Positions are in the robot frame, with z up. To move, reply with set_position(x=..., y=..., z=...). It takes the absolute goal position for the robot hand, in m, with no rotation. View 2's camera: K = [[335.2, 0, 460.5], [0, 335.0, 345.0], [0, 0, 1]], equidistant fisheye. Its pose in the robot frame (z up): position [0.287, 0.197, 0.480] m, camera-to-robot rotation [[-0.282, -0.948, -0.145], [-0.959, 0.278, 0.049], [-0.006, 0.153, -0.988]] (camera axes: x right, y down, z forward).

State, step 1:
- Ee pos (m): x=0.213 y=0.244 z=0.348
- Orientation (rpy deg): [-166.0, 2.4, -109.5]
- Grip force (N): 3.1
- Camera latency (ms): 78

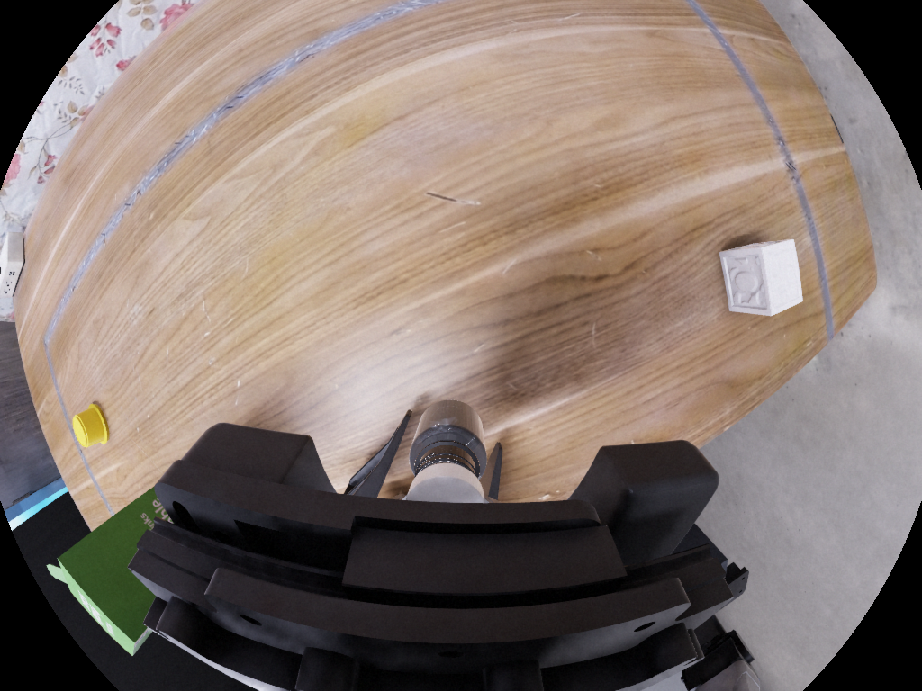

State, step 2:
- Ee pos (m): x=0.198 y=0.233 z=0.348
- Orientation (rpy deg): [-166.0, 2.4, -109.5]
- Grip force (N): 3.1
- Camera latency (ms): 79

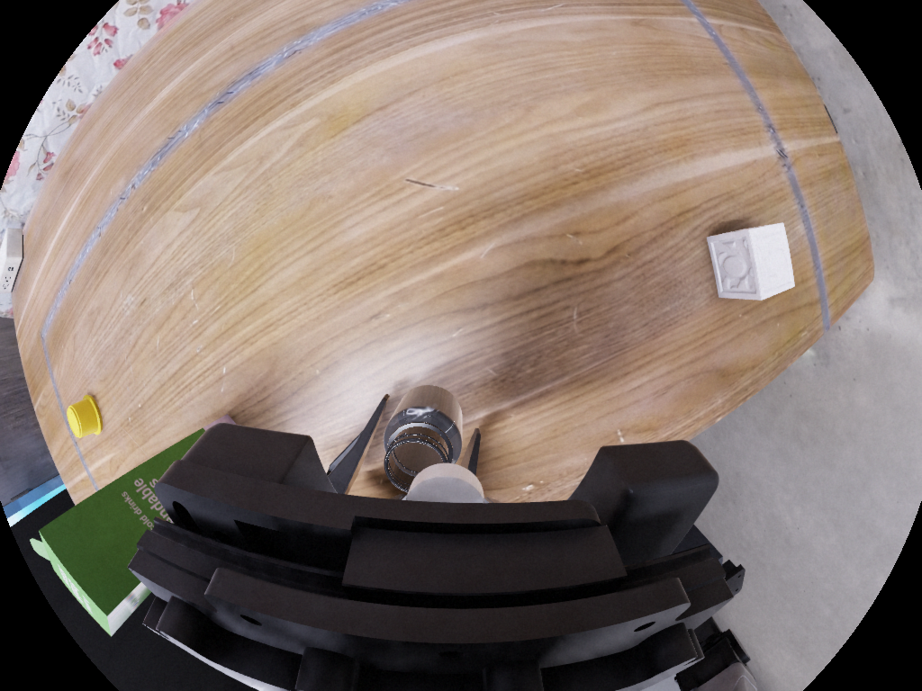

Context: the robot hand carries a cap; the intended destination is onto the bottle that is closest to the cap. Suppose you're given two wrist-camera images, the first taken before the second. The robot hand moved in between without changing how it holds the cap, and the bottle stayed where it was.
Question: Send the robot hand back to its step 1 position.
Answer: set_position(x=0.213, y=0.244, z=0.348)
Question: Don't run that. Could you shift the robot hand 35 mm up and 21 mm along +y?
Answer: set_position(x=0.198, y=0.254, z=0.383)
